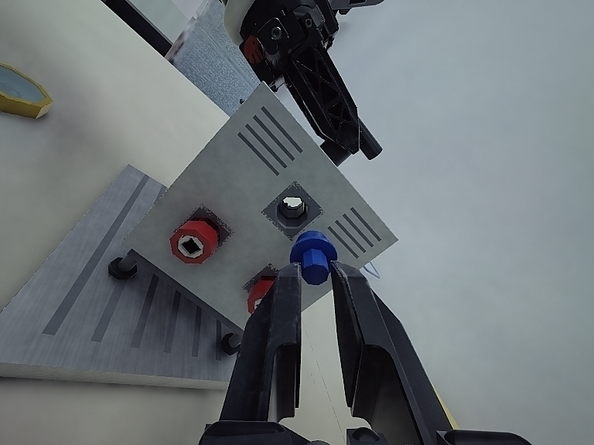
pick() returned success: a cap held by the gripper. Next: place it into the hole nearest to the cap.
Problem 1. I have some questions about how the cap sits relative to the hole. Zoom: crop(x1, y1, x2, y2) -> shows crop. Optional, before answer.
crop(250, 160, 370, 280)
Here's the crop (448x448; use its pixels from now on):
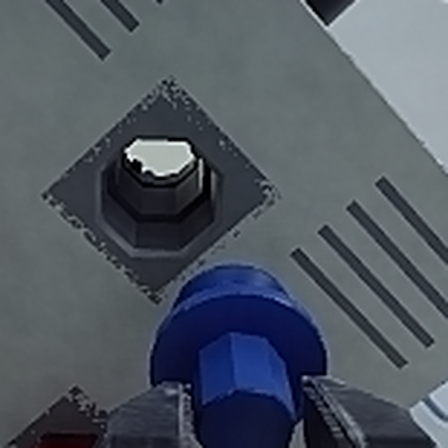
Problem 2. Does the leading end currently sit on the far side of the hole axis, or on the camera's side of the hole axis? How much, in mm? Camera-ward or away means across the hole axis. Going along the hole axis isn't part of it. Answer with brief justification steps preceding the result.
Leading end at x=231, y=314, hole at x=158, y=197
Gap along the axis ≈ 19.2 mm
Pushed straight in, it lands at x=222, y=263
Its miss has a component of 70.7 px away from the camera
Scale that way ≈ 5.68 px/mm
Offset = 70.7 / 5.68 = 12.4 mm
So: 12.4 mm to the far side
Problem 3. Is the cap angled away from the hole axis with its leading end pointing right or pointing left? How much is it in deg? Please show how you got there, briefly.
Leading end at x=231, y=314
20 mm back along its center line: x=241, y=391
If it were straight, that would be at x=243, y=387
The difference has a component of 3.0 px left
At about 8.13 px/mm, that's 3.0 / 8.13 = 0.4 mm
Its rear end leans asin(0.4 / 20) = 1° that way, so its leading end points right
So: 1° right
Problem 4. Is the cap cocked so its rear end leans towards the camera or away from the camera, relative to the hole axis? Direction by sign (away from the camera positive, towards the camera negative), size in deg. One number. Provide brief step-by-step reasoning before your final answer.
If it were straight, the cap would be seen about 27° from end-on
It's seen about 28° from end-on
Its rear end leans 28 - 27 = 1° away from the camera, so its leading end points towards the camera
So: 1
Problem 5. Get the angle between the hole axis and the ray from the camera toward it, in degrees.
18
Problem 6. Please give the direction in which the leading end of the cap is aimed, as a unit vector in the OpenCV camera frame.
[0.00, -0.38, 0.92]
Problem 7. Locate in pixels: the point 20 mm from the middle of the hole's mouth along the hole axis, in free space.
x=157, y=242
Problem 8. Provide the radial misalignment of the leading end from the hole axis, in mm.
15.7
